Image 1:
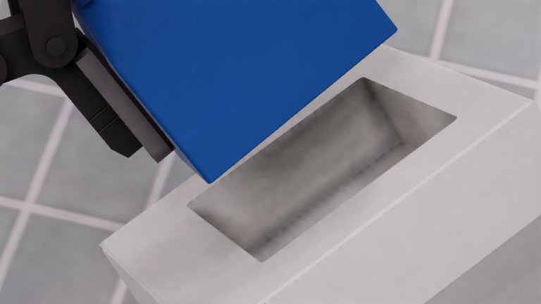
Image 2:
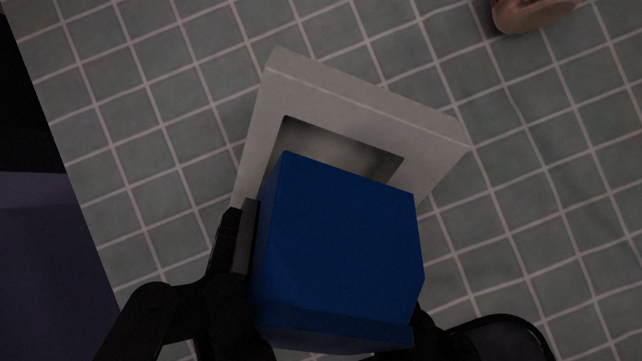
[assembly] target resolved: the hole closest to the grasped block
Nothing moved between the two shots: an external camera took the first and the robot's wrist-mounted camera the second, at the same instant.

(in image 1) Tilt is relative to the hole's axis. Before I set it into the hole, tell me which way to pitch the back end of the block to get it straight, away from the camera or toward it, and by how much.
Toward the camera by 11°

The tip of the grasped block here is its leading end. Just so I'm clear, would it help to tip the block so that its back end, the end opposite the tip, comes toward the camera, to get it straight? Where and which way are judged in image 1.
Yes

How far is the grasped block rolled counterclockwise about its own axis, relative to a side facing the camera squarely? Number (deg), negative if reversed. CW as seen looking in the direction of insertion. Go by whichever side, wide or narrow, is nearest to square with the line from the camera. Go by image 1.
5

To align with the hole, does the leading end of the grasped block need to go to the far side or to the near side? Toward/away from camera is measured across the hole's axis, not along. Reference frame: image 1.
far side

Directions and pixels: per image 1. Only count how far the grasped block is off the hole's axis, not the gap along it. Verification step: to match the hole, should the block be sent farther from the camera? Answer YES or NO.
YES

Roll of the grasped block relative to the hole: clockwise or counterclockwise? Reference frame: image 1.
clockwise

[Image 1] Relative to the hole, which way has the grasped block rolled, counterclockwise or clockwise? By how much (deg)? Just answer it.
clockwise, 5°

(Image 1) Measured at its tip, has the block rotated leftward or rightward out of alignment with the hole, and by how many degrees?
Rightward, 7°
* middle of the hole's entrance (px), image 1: (315, 163)
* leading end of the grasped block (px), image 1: (284, 98)
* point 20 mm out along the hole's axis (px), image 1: (279, 105)
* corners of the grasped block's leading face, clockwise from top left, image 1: (181, 159), (349, 21), (399, 29), (209, 185)
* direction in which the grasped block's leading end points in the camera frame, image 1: [0.62, 0.77, 0.18]
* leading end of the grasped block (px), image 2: (322, 205)
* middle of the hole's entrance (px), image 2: (323, 181)
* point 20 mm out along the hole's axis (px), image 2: (321, 208)
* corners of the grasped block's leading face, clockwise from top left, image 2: (284, 148), (414, 193), (346, 241), (245, 215)
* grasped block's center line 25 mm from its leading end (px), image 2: (319, 254)
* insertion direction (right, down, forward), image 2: [0.06, -0.67, 0.74]
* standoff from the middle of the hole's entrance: 22.5 mm
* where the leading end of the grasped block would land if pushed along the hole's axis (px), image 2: (324, 175)
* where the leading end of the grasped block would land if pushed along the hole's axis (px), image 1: (325, 164)

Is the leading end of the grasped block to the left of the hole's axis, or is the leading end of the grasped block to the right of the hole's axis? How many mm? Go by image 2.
right, 0.3 mm

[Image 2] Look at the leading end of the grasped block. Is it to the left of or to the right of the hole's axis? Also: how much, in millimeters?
right, 0.3 mm

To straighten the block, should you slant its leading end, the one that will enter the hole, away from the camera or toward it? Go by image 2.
away

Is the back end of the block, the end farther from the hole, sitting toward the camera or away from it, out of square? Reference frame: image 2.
Away from it
